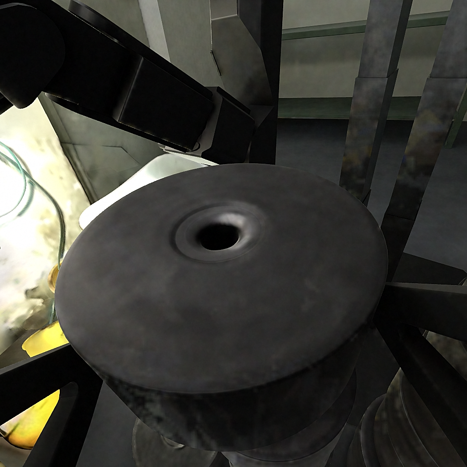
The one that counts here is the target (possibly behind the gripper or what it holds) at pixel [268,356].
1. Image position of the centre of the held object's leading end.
[231, 304]
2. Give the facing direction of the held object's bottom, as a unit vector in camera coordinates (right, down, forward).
[0.11, 0.77, 0.62]
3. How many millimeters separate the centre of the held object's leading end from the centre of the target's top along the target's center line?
66.4 mm
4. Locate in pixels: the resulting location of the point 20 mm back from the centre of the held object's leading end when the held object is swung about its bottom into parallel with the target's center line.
[225, 271]
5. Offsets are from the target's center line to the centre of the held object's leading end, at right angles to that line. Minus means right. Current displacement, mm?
15.1 mm
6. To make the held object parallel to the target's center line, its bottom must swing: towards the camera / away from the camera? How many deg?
0 degrees
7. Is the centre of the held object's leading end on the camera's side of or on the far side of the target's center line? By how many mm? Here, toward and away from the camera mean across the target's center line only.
10.0 mm to the camera's side
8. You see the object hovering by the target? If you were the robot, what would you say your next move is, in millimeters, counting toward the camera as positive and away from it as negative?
-10.0 mm
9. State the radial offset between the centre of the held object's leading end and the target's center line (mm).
18.1
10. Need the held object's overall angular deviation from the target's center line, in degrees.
0
